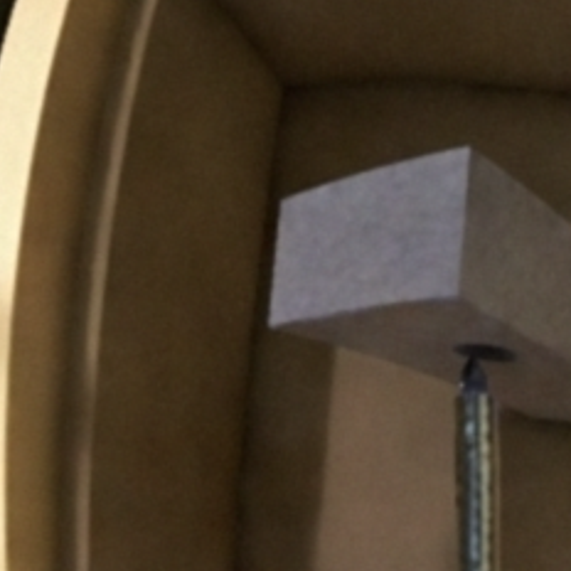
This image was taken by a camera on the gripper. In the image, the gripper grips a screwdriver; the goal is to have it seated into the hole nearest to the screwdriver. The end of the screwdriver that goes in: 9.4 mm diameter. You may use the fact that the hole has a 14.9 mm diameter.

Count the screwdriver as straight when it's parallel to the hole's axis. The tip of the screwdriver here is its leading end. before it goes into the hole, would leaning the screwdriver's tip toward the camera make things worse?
no
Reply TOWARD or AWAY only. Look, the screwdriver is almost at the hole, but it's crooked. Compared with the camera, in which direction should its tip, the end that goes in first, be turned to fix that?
TOWARD
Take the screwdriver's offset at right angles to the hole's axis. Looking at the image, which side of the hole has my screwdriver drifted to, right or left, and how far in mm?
Left, 3 mm
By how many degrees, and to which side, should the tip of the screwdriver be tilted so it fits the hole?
7° to the right
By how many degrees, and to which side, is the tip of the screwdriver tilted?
7° to the left
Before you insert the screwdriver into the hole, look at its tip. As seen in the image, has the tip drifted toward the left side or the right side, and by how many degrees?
The left side, 7 degrees
